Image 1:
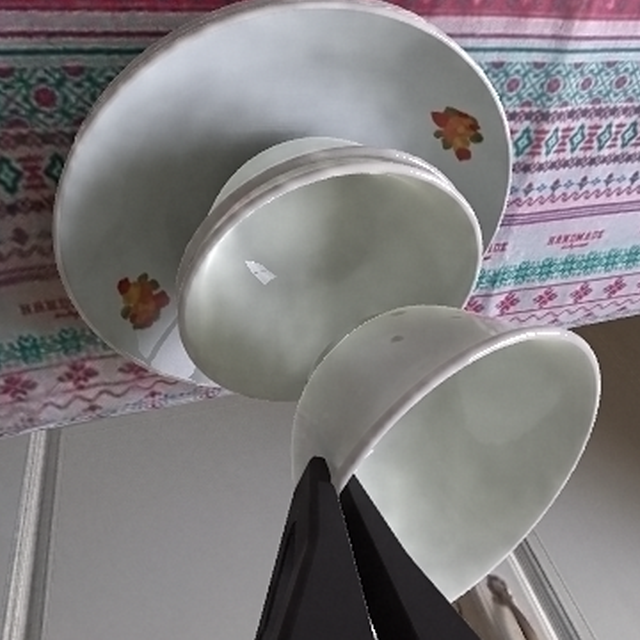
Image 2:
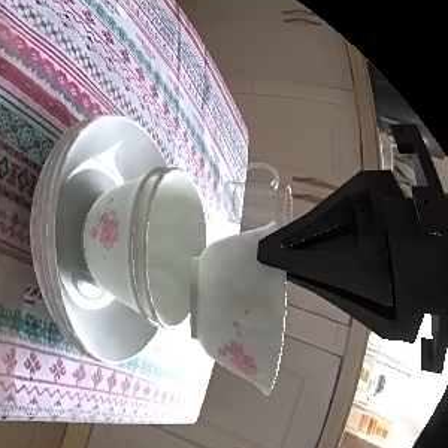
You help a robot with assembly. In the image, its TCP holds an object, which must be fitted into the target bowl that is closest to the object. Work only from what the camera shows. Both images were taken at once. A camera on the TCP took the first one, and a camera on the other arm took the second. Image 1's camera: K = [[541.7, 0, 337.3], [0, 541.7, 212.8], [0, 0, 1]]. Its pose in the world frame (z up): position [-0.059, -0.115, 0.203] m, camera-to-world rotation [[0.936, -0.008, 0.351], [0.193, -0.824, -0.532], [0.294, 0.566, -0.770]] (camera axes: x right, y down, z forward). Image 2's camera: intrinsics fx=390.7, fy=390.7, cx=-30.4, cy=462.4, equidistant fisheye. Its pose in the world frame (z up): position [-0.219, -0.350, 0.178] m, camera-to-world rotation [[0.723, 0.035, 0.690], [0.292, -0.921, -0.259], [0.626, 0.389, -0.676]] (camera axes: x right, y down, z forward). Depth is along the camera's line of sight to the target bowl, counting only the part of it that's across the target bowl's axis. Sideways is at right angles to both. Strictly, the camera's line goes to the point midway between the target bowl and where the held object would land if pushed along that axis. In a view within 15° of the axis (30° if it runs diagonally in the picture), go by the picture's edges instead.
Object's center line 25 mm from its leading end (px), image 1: [410, 422]
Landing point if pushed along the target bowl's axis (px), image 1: [359, 351]
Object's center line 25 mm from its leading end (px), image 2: [231, 302]
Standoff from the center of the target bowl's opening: 11.3 mm

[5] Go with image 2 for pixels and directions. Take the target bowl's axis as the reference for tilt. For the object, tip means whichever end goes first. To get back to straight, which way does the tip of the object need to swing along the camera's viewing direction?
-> Away from the camera

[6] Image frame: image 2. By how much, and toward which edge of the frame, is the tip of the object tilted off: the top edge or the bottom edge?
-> 6° toward the bottom edge

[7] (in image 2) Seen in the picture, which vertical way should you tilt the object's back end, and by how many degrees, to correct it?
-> Down, 6°
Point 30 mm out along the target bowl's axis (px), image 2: [225, 257]
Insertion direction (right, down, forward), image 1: [-0.29, -0.57, 0.77]
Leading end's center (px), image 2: [194, 297]

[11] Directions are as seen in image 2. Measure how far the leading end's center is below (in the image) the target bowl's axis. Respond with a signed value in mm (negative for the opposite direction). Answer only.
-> +29.7

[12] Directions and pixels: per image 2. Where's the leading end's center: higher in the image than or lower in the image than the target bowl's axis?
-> Lower
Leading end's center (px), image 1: [369, 375]
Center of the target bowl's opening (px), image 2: [181, 250]
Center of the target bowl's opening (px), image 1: [341, 301]
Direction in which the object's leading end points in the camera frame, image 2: [-0.79, -0.21, 0.57]
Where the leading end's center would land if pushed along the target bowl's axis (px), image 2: [178, 294]

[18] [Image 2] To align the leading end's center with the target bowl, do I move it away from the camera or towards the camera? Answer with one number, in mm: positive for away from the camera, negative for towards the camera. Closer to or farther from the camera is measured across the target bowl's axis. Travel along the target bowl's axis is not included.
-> -1.4

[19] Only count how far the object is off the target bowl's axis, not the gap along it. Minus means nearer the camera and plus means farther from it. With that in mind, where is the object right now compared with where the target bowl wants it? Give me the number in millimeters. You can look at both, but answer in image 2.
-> +1.4 mm
